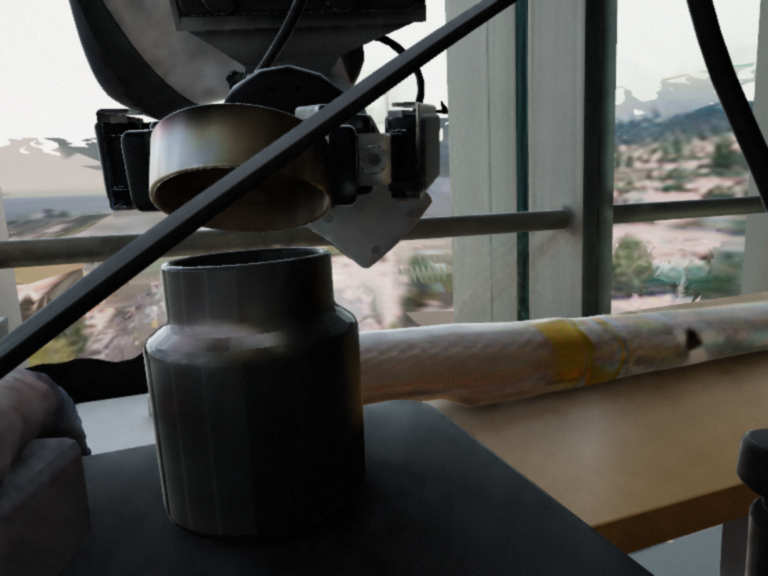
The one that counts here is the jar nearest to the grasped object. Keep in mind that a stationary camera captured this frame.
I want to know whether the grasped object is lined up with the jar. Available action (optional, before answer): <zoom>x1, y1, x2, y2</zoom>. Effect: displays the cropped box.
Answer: <zoom>70, 120, 360, 410</zoom>
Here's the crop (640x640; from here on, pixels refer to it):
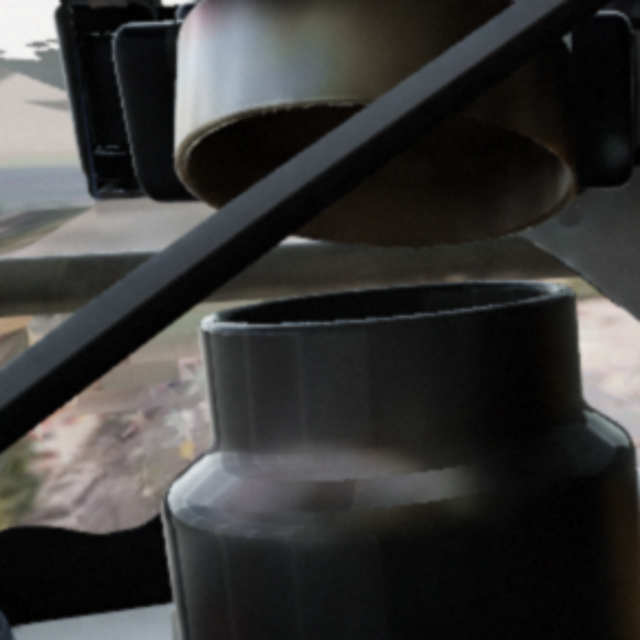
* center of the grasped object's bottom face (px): (387, 186)

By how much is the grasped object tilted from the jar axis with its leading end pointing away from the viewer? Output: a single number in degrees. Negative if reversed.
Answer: -22

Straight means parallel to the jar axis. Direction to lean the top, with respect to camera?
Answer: Toward the camera.
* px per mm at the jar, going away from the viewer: 0.7
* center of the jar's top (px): (395, 297)
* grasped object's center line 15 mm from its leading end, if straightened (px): (377, 63)

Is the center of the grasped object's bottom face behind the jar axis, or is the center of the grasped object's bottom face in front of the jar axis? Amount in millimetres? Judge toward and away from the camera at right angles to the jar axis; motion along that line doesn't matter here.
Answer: Can't tell exactly from this view: probably between 7.0 mm in front and 6.0 mm behind. A closer look or another angle would help.

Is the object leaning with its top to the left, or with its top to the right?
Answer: Top to the right
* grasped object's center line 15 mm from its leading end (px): (386, 76)
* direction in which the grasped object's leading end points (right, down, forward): [0.07, 0.97, -0.22]
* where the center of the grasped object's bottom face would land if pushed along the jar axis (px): (397, 297)
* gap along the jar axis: 13.9 mm

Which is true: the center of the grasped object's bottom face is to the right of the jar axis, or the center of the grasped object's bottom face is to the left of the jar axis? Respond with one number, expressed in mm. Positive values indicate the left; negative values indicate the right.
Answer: -0.3
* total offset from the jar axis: 0.3 mm
